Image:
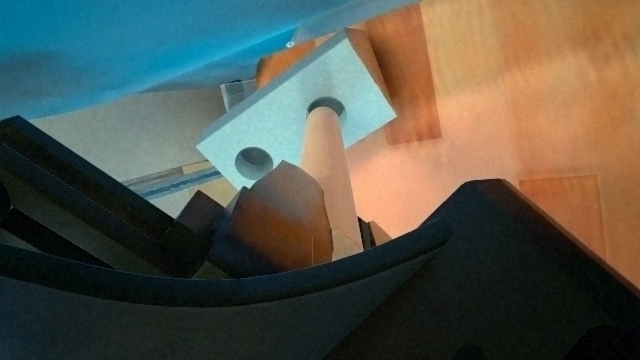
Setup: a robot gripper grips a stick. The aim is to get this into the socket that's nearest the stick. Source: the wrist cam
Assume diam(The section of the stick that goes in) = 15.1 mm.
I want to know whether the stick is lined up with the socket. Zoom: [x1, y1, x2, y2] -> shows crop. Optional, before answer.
[250, 80, 390, 220]
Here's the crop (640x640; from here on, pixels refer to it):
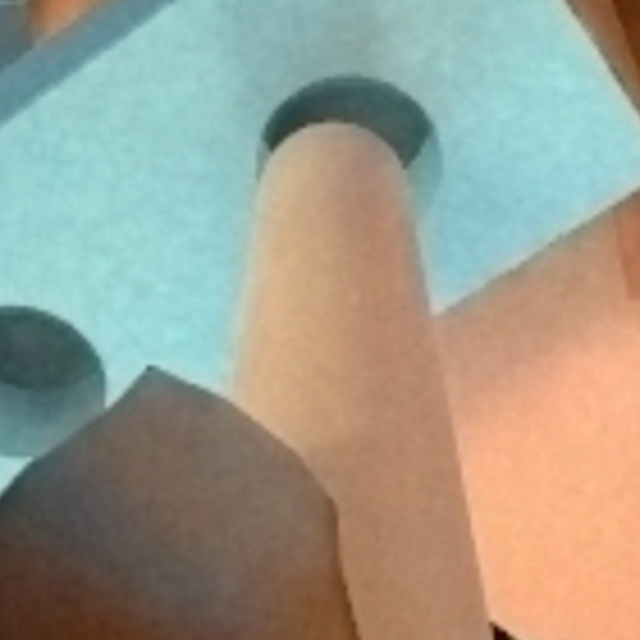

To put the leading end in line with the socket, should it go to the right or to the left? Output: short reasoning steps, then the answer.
Leading end at [334, 195], socket at [349, 165]
Gap along the axis ≈ 3.1 mm
Pushed straight in, it lands at [333, 183]
Its miss has a component of 16.9 px to the left
Scale that way ≈ 9.86 px/mm
Offset = 16.9 / 9.86 = 1.7 mm
Answer: Right

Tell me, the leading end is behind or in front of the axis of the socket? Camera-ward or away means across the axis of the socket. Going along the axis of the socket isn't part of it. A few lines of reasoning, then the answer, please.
Leading end at [334, 195], socket at [349, 165]
Gap along the axis ≈ 3.1 mm
Pushed straight in, it lands at [333, 183]
Its miss has a component of 16.5 px away from the viewer
Scale that way ≈ 9.21 px/mm
Offset = 16.5 / 9.21 = 1.8 mm
Answer: Behind

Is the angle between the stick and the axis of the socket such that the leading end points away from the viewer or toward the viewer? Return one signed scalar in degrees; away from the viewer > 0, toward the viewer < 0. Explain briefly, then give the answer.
Leading end at [334, 195]
50 mm back along its center line: [340, 353]
If it were straight, that would be at [346, 454]
The difference has a component of 96.1 px toward the viewer
At about 11.45 px/mm, that's 96.1 / 11.45 = 8.4 mm
Its rear end leans asin(8.4 / 50) = 10° that way, so its leading end points away from the viewer
Answer: 10
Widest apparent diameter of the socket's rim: 187 px
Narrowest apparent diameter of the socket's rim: 175 px
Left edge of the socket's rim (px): [255, 171]
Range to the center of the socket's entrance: 18.8 cm
